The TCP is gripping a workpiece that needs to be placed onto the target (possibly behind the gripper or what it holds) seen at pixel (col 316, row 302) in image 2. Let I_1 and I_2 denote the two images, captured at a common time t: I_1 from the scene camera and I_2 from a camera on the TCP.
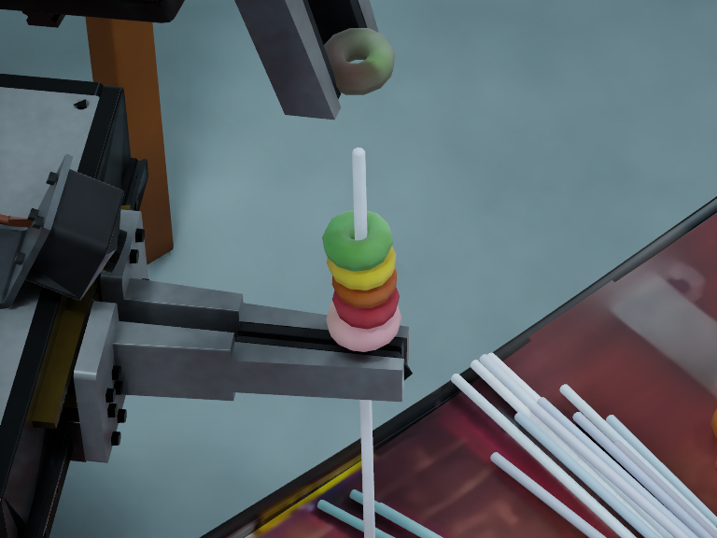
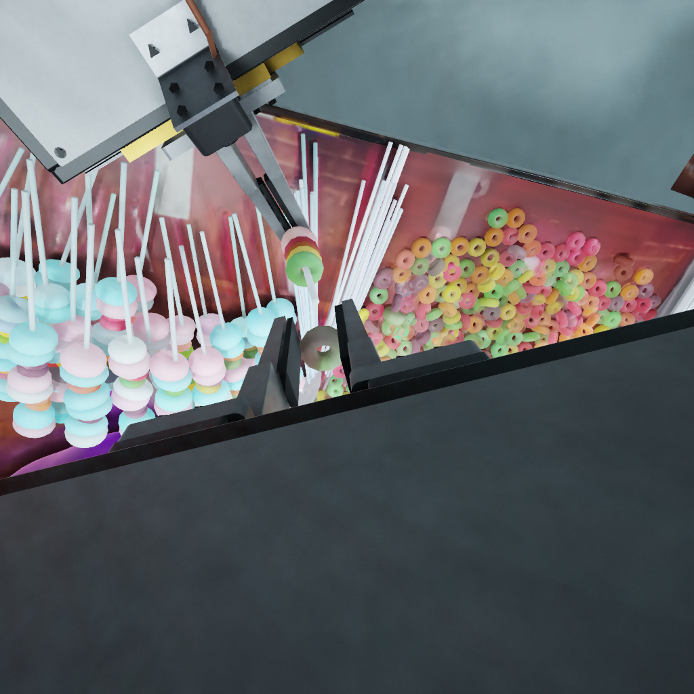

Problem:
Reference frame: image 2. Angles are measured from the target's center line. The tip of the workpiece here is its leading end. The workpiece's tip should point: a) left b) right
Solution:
a
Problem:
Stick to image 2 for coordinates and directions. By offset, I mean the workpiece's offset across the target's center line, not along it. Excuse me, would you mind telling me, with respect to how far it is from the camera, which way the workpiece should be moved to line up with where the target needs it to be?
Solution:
Nearer the camera
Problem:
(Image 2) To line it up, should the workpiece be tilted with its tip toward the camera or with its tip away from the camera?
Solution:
Tilt it 3° with its tip toward the camera.
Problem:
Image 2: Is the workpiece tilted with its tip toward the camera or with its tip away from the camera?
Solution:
It's tilted 3° with its tip away from the camera.
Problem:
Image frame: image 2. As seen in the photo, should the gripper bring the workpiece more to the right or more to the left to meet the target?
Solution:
It should bring it more to the right.
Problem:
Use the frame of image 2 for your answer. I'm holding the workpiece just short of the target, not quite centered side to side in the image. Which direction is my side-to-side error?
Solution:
Leftward.
